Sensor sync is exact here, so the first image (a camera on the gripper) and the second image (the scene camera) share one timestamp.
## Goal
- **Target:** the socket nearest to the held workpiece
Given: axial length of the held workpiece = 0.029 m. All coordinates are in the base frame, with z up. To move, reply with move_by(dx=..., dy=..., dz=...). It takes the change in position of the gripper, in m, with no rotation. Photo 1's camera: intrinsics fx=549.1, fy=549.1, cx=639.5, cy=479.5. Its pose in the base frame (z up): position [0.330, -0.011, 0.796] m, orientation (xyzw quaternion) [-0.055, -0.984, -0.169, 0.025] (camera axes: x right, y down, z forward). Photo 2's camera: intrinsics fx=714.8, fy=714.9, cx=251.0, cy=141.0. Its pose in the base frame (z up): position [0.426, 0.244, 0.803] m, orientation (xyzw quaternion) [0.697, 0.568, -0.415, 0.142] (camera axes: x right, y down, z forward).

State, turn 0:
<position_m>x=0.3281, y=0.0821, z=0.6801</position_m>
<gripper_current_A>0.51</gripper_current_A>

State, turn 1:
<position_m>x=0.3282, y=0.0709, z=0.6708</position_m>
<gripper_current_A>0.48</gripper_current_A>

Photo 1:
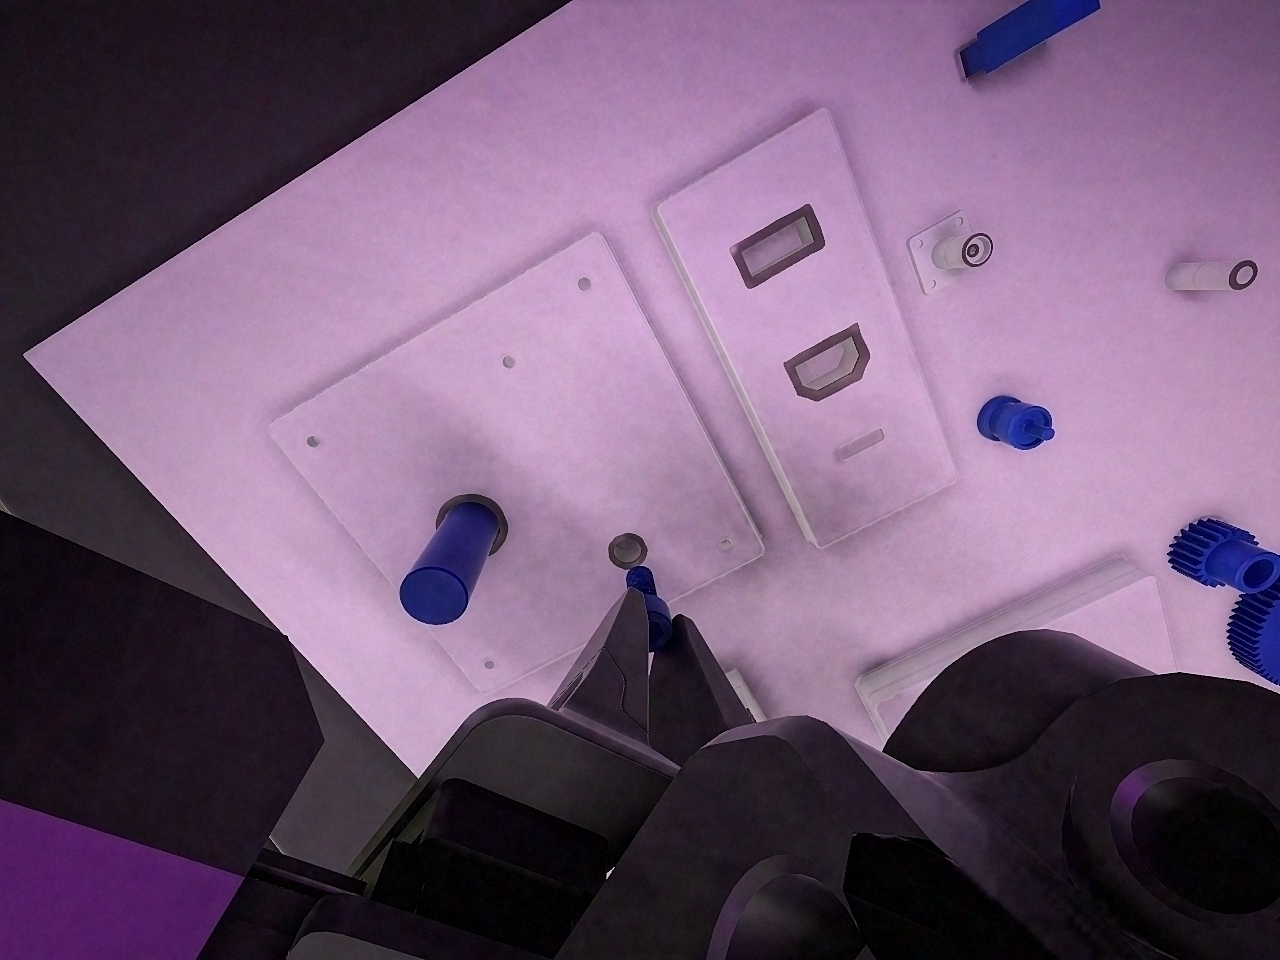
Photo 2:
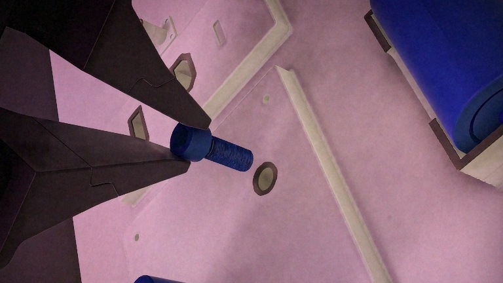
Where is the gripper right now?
x=0.3282, y=0.0709, z=0.6708

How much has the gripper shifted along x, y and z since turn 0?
x=0.0001, y=-0.0112, z=-0.0093

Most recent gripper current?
0.48 A

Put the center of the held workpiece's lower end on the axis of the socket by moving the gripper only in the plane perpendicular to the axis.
move_by(dx=0.0027, dy=-0.0029, dz=0.0000)
